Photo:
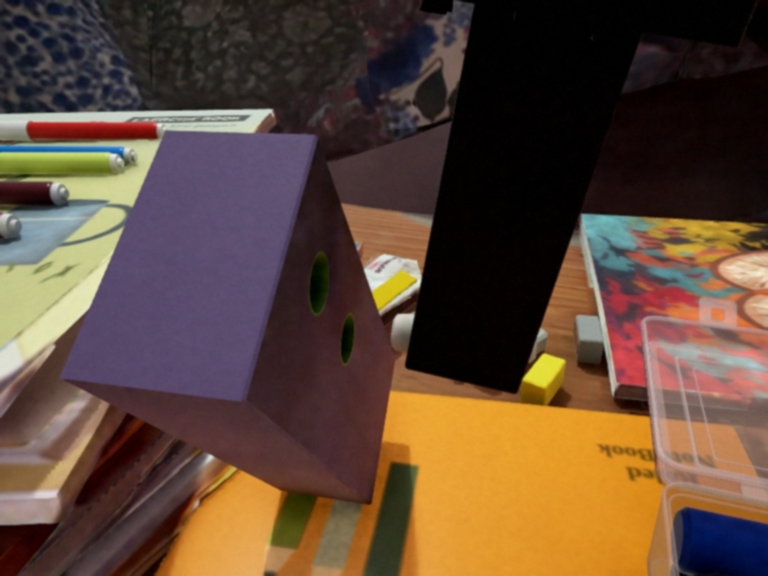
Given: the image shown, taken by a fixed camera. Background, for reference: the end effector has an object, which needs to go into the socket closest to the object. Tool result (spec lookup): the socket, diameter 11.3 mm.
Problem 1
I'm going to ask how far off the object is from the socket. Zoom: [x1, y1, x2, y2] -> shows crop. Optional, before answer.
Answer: [290, 270, 430, 410]
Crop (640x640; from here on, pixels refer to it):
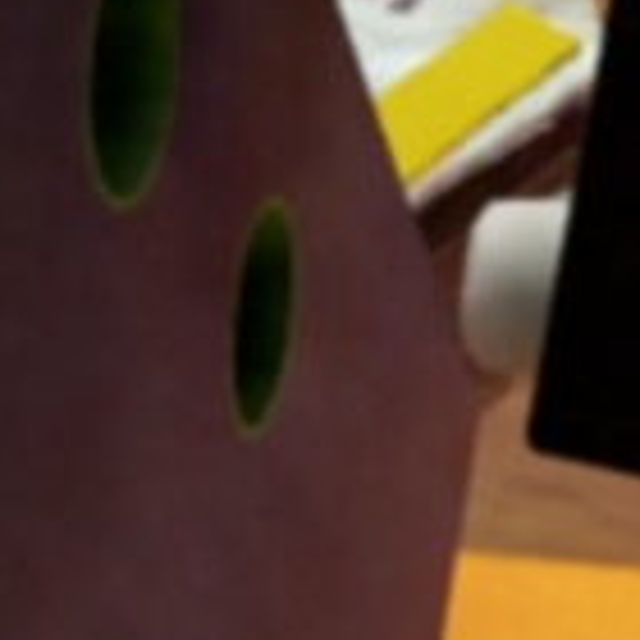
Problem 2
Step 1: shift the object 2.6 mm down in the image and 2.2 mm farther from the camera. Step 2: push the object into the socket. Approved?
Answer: Yes. It's already straight, so go ahead.
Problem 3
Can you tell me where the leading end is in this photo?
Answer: [462, 284]
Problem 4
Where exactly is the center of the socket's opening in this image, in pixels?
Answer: [264, 316]
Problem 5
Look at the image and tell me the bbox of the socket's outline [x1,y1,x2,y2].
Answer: [232, 205, 293, 428]
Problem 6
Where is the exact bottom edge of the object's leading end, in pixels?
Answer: [456, 368]
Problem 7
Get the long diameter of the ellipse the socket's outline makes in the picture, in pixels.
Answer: 225
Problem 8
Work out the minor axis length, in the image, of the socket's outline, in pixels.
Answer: 56
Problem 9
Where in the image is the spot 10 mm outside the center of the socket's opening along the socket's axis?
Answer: [456, 336]
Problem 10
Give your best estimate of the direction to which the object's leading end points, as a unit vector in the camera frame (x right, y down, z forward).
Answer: [-0.98, -0.06, 0.20]
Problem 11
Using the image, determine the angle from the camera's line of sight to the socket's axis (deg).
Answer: 75
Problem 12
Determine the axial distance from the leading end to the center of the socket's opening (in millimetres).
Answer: 10.4
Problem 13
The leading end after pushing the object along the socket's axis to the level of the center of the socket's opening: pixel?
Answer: [258, 264]
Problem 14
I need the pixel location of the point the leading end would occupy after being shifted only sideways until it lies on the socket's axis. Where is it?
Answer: [465, 337]
